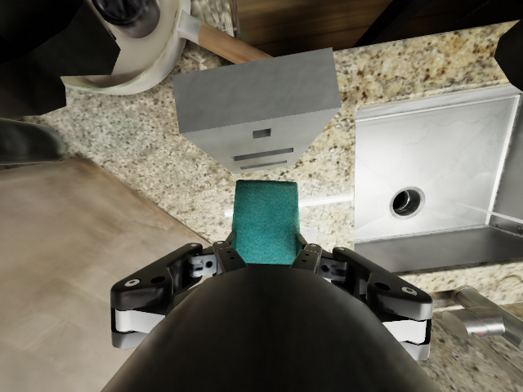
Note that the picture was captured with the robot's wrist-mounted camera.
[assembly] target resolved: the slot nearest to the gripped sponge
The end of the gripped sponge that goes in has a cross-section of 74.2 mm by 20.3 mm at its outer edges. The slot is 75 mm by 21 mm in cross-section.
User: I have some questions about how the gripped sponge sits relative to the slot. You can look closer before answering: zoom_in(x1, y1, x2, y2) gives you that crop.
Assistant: zoom_in(200, 120, 380, 300)
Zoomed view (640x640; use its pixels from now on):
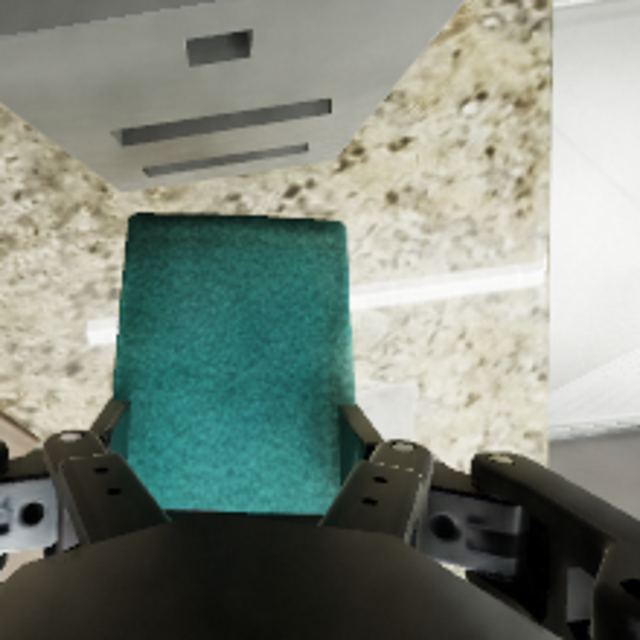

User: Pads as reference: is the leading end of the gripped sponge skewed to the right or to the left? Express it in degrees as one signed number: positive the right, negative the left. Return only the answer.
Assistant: -0.4

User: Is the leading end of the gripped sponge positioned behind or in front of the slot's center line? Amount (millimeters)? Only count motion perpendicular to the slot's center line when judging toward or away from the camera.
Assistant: Hard to tell from this view: probably between 8 mm in front and 7 mm behind. I'd look again from closer, or from another side.

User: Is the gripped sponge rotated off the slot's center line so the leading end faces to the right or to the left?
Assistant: Right

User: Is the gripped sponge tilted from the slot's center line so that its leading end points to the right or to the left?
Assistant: Right

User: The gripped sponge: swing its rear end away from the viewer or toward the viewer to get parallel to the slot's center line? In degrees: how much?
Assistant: Away, 14.7°

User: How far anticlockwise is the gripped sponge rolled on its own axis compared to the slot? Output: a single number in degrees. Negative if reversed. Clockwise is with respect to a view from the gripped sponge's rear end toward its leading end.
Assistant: -2.7

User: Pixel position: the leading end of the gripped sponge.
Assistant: (239, 223)

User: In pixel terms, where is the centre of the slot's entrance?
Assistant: (224, 122)

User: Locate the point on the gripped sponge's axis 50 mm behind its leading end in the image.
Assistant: (237, 374)

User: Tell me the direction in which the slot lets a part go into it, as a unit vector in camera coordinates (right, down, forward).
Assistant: [-0.15, -0.99, 0.02]

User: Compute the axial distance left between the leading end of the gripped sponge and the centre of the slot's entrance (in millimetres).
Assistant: 34 mm

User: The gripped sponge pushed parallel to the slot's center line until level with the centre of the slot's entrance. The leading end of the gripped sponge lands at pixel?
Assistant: (224, 122)

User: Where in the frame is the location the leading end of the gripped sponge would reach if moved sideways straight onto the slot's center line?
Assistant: (239, 222)
